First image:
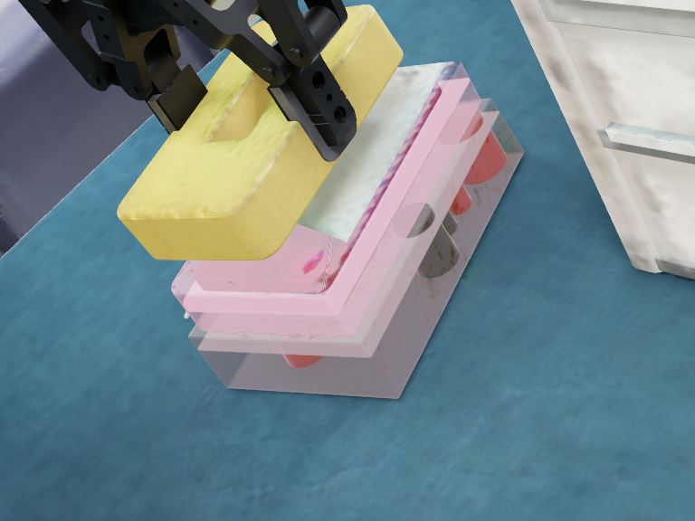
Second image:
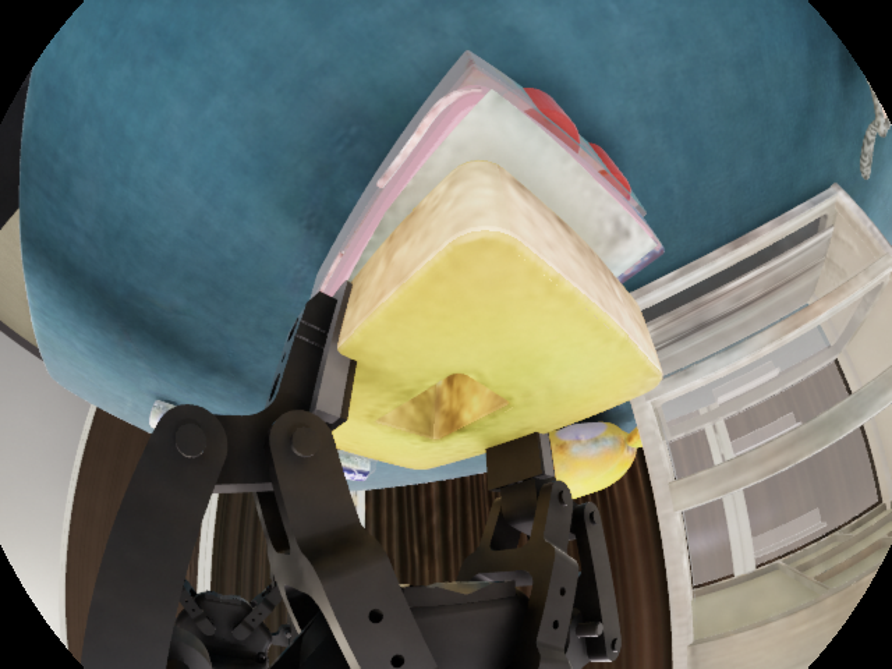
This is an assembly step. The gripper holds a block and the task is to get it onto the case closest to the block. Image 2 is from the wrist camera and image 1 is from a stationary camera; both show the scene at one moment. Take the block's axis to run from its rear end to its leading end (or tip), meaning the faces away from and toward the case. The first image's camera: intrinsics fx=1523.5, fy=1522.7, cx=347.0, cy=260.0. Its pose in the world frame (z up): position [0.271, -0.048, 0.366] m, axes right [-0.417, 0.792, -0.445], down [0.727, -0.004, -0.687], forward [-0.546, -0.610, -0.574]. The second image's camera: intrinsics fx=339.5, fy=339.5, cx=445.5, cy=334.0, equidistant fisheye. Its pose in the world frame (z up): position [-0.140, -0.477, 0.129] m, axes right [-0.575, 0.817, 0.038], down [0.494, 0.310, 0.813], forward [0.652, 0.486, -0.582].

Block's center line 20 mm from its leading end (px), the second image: [434, 402]
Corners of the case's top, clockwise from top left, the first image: [304, 74], [461, 58], [324, 296], [160, 294]
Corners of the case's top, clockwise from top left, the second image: [485, 79], [667, 253], [446, 402], [296, 360]
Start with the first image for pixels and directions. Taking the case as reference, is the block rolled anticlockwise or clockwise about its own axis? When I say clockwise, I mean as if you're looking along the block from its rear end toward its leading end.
Clockwise
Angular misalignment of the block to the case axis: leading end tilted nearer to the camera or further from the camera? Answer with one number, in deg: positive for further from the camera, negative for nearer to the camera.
-2
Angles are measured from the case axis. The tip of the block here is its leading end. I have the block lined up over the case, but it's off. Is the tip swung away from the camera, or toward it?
Toward the camera.
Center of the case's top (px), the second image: [458, 311]
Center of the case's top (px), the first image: [313, 174]
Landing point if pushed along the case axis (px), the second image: [437, 310]
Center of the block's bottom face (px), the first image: [279, 154]
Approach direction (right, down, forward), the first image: [0.45, 0.69, 0.57]
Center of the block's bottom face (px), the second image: [438, 344]
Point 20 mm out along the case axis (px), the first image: [289, 136]
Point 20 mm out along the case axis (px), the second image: [462, 361]
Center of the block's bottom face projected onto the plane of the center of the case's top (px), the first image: [296, 181]
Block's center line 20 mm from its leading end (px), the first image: [251, 117]
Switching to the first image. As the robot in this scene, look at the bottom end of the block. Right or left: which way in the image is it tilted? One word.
right
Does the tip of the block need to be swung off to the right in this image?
No.
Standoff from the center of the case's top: 14.1 mm
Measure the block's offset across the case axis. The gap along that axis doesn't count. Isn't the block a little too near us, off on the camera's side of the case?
No
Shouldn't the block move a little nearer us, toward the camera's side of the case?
Yes
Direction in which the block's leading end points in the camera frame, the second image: [0.04, -0.80, 0.60]
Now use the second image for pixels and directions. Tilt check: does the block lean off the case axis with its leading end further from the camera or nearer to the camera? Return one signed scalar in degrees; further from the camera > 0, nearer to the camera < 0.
+1
